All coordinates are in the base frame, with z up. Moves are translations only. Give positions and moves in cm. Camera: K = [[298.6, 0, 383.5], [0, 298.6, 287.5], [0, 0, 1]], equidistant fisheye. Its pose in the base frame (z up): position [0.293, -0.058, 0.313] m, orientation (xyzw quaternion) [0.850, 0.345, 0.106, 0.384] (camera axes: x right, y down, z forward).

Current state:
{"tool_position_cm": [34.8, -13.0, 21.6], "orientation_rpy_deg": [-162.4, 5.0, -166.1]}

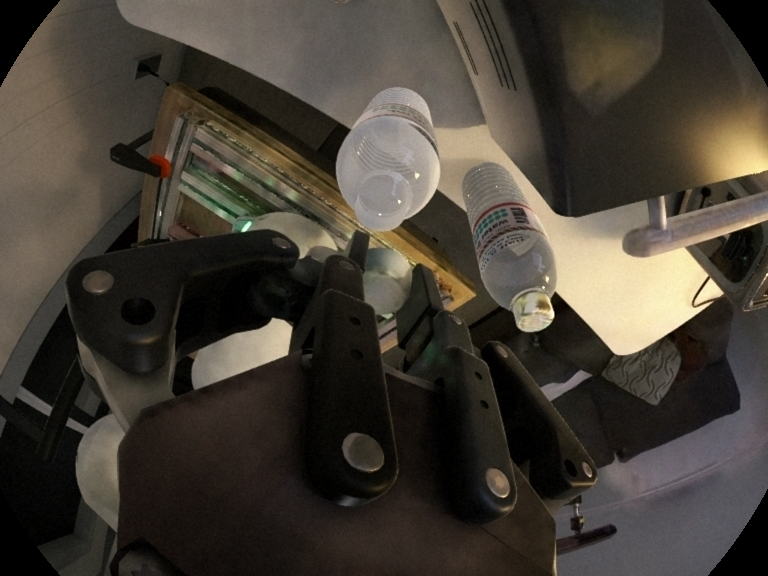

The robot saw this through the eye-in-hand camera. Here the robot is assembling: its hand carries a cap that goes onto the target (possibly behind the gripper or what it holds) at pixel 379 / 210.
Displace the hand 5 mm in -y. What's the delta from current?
[0.0, -0.5, 0.0]
